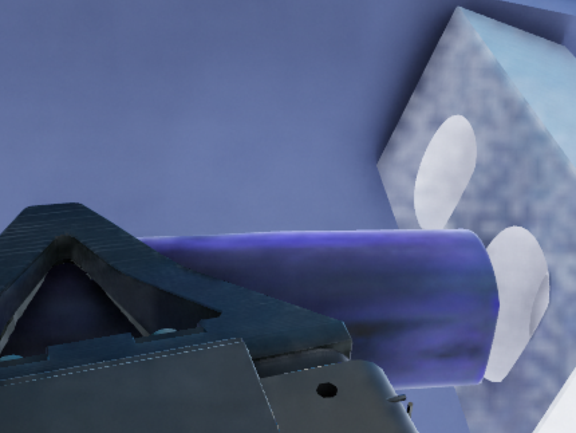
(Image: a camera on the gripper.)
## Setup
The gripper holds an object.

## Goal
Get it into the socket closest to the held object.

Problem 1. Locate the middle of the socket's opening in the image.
[503, 301]
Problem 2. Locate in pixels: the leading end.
[474, 305]
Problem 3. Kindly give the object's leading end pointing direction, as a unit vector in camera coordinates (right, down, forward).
[0.97, 0.03, 0.24]
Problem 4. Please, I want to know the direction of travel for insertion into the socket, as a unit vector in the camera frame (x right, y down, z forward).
[0.89, 0.30, 0.34]
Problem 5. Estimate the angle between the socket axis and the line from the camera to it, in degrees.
58
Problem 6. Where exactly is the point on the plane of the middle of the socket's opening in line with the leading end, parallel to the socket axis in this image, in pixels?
[497, 310]
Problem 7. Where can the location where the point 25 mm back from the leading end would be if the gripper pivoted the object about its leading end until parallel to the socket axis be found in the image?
[375, 280]
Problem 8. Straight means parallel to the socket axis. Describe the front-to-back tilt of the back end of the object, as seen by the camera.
Leaning away from the camera
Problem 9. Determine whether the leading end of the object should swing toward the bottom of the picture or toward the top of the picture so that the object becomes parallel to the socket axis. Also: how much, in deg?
15 degrees down
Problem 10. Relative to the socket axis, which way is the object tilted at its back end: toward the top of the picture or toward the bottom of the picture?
Down
